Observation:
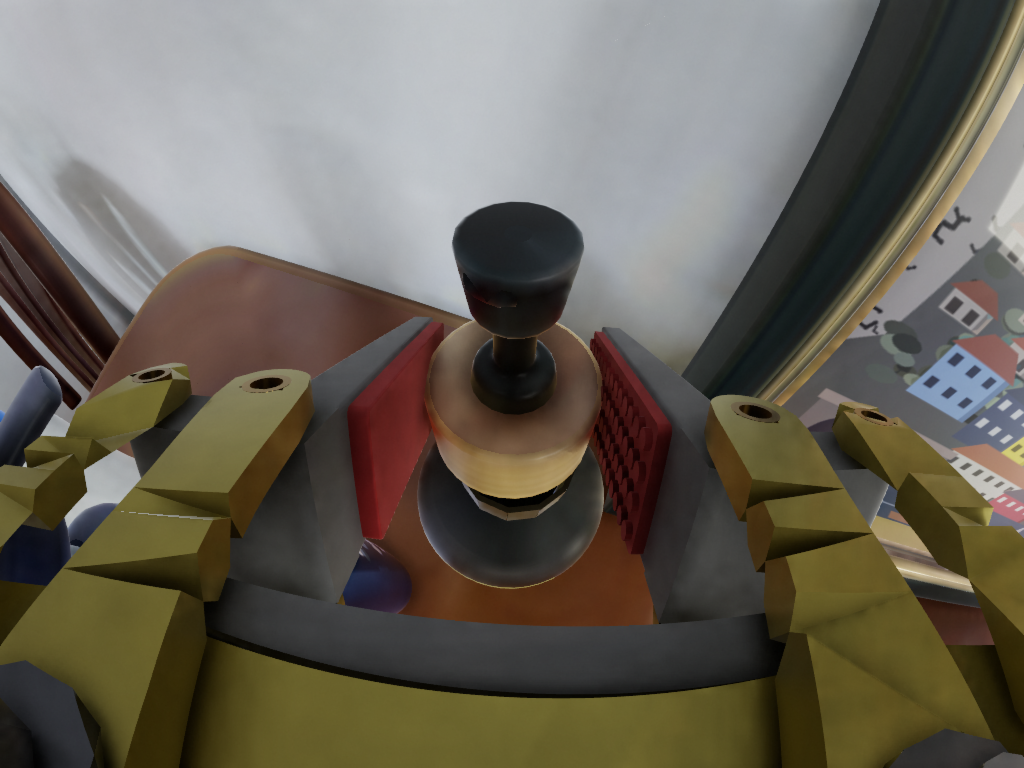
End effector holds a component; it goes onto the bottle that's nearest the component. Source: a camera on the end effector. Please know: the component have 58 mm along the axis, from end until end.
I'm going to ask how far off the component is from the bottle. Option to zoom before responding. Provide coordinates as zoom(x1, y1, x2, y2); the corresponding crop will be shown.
zoom(330, 150, 790, 610)
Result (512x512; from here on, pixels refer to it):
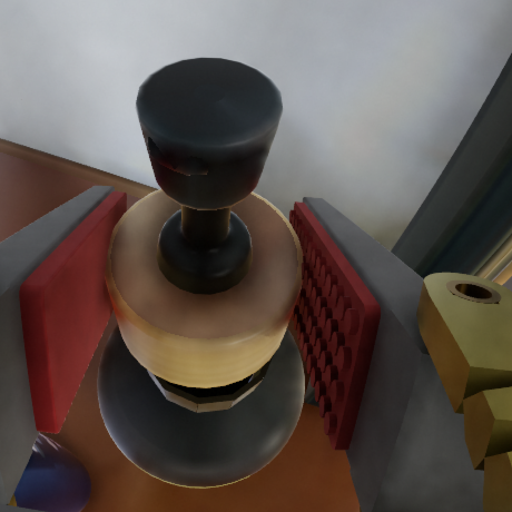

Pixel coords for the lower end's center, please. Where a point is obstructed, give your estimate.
(202, 309)

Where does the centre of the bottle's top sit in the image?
(208, 335)

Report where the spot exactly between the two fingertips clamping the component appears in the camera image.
(205, 244)

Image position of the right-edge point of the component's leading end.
(286, 318)

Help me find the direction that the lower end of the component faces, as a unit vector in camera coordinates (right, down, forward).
[-0.02, 0.55, 0.83]

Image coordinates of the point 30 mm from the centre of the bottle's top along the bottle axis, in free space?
(215, 291)

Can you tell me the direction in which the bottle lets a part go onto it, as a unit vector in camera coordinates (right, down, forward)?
[-0.03, 0.40, 0.92]

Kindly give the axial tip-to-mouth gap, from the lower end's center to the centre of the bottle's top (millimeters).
6 mm

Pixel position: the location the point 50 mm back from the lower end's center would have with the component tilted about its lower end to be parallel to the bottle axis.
(213, 188)

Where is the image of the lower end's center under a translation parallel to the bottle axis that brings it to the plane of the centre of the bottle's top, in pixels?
(201, 318)

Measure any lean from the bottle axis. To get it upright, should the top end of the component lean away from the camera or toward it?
toward

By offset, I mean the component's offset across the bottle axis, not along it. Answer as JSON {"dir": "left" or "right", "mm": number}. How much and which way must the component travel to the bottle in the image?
{"dir": "right", "mm": 2}

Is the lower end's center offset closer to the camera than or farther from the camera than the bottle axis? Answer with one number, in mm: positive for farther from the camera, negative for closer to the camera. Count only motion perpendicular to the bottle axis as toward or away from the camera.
4

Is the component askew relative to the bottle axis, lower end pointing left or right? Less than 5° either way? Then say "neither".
neither
